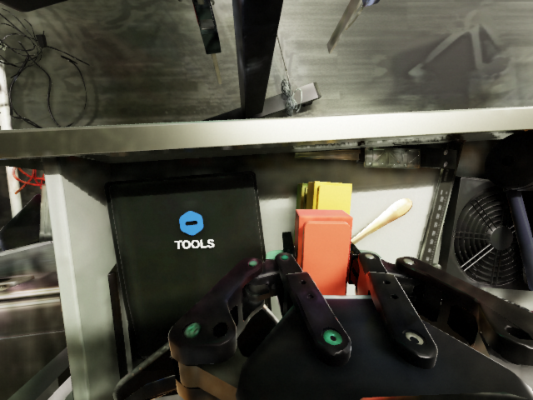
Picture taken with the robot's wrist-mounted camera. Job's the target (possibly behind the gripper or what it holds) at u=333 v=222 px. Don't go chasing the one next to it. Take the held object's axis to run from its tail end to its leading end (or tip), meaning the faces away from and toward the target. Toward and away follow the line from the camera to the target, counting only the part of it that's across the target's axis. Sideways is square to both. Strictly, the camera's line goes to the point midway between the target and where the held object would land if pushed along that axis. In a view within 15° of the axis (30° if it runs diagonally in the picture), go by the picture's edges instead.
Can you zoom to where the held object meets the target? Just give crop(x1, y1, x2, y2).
crop(190, 80, 420, 310)
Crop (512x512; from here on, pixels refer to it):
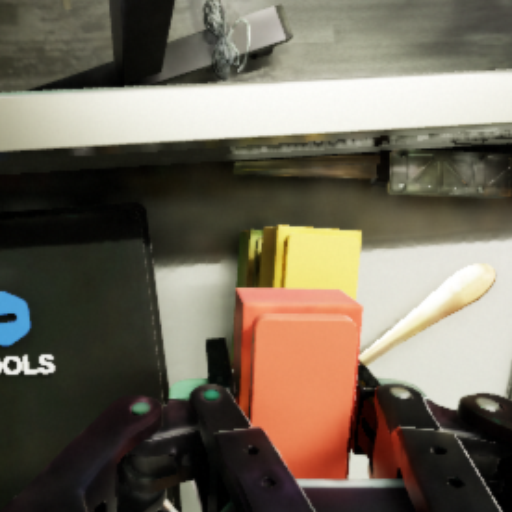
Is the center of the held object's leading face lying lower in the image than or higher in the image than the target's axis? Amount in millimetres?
26.0 mm lower
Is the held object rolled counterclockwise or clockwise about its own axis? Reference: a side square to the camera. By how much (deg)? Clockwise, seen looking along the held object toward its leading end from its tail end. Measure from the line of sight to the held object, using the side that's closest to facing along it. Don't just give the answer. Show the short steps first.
Across its leading end, its midline runs from (232, 383) to (332, 385)
Square to the camera, that would run from (236, 403) to (329, 365)
So it's rolled about 26° clockwise
Answer: 26° clockwise
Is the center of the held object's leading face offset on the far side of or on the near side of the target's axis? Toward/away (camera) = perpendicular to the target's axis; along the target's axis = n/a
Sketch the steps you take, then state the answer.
Leading end at (282, 384), target at (318, 316)
Gap along the axis ≈ 16.8 mm
Pushed straight on, it lands at (266, 370)
Its miss has a component of 17.4 px to the near side
Scale that way ≈ 2.71 px/mm
Offset = 17.4 / 2.71 = 6.4 mm
Answer: Near side
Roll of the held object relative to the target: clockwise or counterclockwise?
Counterclockwise
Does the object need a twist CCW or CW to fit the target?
It needs a 4° twist CW.
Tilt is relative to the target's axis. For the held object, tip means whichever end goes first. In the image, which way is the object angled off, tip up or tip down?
Tip up
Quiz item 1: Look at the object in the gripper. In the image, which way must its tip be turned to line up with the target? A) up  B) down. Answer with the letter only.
B
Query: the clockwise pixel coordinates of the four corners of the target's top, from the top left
(288, 231), (362, 237), (349, 399), (275, 396)
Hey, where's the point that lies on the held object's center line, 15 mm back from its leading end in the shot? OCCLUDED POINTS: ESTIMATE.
(292, 407)
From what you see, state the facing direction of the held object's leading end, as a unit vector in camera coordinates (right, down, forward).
[0.04, -0.19, 0.98]
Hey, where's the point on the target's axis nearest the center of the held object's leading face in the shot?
(340, 324)
